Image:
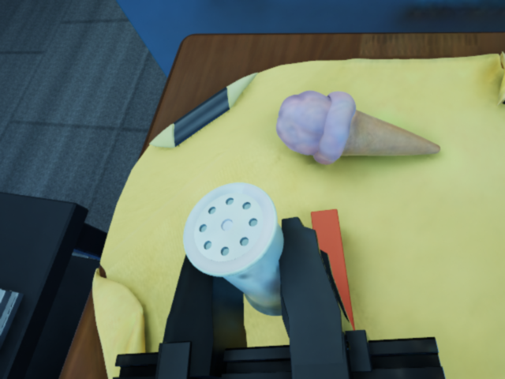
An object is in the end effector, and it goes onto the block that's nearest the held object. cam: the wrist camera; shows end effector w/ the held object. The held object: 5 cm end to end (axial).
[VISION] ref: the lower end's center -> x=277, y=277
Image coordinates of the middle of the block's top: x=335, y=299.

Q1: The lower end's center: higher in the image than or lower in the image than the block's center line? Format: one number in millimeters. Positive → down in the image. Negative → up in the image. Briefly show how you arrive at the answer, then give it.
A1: Lower end at x=277, y=277, block at x=335, y=299
Gap along the axis ≈ 30.5 mm
Pushed straight on, it lands at x=288, y=287
Its miss has a component of 12.7 px up in the image
Scale that way ≈ 2.23 px/mm
Offset = 12.7 / 2.23 = 5.7 mm
Answer: -5.7
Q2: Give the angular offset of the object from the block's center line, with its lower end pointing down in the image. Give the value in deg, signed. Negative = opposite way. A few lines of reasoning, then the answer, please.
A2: Lower end at x=277, y=277
30 mm back along its center line: x=251, y=250
If it were straight, that would be at x=262, y=262
The difference has a component of 13.6 px up in the image
At about 3.04 px/mm, that's 13.6 / 3.04 = 4.5 mm
Its top leans asin(4.5 / 30) = 9° that way, so its lower end points down in the image
Answer: +9
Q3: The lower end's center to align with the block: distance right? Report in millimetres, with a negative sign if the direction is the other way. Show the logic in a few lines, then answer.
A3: Lower end at x=277, y=277, block at x=335, y=299
Gap along the axis ≈ 30.5 mm
Pushed straight on, it lands at x=288, y=287
Its miss has a component of 46.4 px left
Scale that way ≈ 2.16 px/mm
Offset = 46.4 / 2.16 = 21.5 mm
Answer: +21.5
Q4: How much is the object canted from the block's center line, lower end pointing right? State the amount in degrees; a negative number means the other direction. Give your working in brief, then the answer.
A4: Lower end at x=277, y=277
30 mm back along its center line: x=251, y=250
If it were straight, that would be at x=262, y=262
The difference has a component of 11.6 px left
At about 2.99 px/mm, that's 11.6 / 2.99 = 3.9 mm
Its top leans asin(3.9 / 30) = 7° that way, so its lower end points right
Answer: +7
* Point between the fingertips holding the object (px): x=259, y=236
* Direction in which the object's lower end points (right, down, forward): [0.35, 0.50, 0.79]
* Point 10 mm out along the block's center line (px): x=335, y=296
